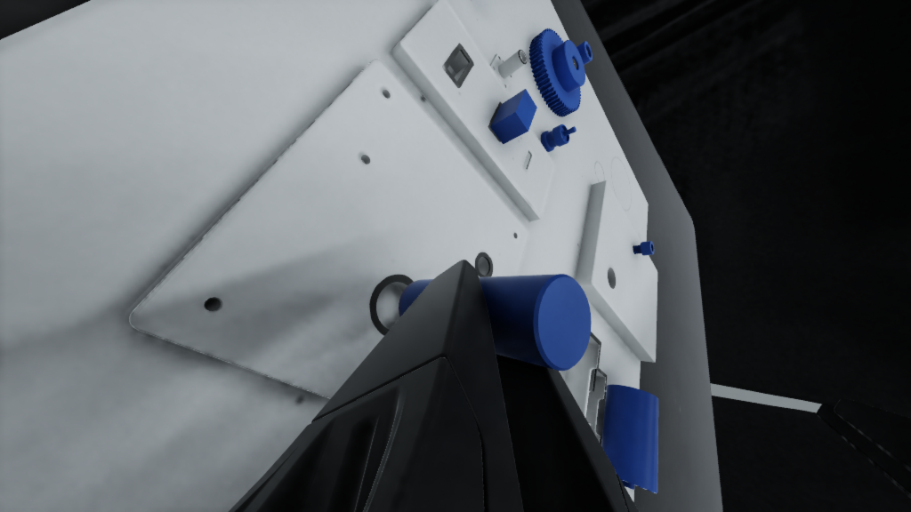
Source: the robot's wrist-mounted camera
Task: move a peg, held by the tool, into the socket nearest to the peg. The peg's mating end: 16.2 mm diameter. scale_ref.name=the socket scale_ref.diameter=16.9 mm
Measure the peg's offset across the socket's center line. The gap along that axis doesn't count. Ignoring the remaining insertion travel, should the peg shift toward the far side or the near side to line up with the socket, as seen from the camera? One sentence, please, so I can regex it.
It should shift toward the far side.

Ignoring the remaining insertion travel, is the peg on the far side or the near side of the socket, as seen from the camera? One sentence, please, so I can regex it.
It is on the near side.

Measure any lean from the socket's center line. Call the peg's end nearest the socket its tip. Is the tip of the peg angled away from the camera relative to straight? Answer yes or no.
yes

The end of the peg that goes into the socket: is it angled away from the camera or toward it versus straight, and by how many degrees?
Away from the camera, 6.6°

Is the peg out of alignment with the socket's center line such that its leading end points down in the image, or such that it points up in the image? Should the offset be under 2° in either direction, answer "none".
Up

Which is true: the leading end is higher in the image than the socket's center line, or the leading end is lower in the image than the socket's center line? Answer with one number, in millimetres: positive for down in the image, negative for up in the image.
0.0

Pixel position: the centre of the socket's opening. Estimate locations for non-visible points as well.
(398, 306)

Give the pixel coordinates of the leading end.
(422, 305)

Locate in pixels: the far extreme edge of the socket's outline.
(418, 306)

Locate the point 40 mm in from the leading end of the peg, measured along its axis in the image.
(523, 316)

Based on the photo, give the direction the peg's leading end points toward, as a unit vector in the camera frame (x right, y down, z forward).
[-0.59, 0.09, 0.81]

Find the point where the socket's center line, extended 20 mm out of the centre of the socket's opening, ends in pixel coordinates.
(433, 305)

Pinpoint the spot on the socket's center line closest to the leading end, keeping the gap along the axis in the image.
(427, 305)

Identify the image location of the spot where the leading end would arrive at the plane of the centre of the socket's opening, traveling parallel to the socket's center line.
(393, 306)

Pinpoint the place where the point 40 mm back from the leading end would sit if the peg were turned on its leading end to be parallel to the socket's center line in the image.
(536, 304)

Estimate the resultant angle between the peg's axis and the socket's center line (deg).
7.3°
